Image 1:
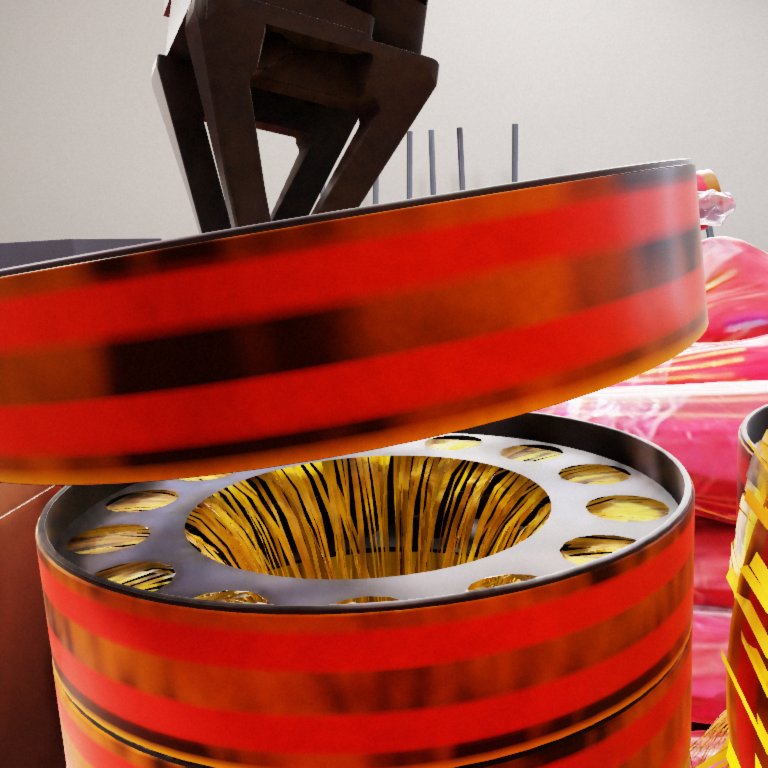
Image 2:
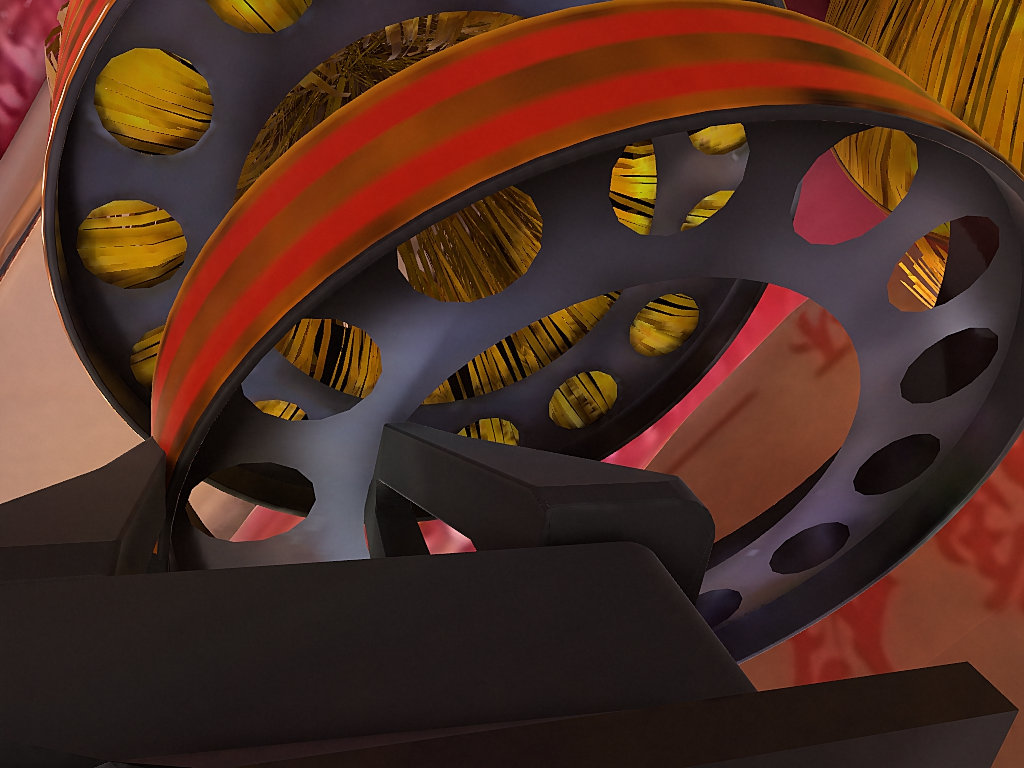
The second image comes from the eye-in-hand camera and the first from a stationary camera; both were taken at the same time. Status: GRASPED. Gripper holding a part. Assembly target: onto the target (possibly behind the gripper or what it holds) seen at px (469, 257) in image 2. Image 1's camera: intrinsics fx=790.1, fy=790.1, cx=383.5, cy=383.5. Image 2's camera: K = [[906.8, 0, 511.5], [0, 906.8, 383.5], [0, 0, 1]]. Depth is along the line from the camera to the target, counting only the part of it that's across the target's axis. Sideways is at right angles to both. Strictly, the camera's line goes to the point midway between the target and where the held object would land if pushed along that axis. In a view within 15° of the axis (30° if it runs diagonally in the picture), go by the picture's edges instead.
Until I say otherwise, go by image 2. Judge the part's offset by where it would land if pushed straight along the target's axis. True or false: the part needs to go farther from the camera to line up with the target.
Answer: False

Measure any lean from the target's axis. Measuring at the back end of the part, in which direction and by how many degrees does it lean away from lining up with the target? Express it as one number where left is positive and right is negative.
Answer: +5°

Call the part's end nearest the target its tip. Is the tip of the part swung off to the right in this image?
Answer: Yes.

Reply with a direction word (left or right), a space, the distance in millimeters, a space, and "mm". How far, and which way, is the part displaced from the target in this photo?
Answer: right 5.8 mm

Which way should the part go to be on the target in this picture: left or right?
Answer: left

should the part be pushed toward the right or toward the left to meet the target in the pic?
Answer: toward the left

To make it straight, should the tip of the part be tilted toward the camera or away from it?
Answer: The tip should be tilted 4° away from the camera.

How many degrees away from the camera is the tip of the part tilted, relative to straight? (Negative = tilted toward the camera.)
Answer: -4°

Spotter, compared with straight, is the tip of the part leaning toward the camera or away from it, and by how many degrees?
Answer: Toward the camera, 4°
